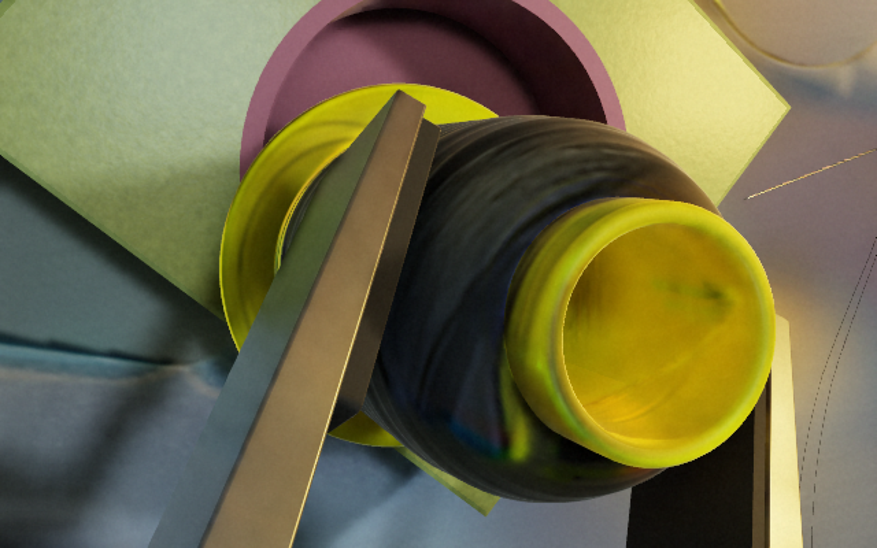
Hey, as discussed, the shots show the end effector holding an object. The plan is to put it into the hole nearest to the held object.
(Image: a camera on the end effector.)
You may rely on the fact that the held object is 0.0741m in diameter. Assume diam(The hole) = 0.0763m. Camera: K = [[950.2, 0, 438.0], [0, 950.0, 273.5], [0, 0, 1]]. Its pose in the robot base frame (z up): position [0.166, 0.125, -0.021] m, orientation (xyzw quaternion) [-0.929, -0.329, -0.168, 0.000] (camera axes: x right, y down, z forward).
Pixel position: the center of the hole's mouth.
(447, 173)
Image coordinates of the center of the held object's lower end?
(404, 267)
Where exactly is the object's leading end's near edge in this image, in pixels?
(221, 237)
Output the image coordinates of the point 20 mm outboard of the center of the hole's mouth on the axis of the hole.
(481, 174)
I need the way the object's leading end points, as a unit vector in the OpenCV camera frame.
[-0.32, -0.08, 0.95]
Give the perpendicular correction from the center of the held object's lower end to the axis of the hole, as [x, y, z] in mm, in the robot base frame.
[-4.8, 21.0, 0.0]
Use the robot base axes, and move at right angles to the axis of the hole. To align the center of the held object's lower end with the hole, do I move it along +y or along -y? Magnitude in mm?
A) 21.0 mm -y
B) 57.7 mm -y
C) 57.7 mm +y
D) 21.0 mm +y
D
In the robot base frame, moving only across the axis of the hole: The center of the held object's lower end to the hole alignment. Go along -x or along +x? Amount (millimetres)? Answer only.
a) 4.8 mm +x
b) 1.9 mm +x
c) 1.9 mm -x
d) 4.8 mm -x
d
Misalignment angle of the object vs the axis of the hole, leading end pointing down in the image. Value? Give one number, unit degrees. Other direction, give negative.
+2
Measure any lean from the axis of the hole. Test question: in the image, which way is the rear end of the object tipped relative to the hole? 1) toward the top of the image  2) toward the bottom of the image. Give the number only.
1
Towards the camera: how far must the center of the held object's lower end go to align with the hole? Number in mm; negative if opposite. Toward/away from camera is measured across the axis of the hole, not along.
-5.9
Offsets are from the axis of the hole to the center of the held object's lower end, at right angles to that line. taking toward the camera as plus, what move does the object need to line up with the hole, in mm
-5.9 mm
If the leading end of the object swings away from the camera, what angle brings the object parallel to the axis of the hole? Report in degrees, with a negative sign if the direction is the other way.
0
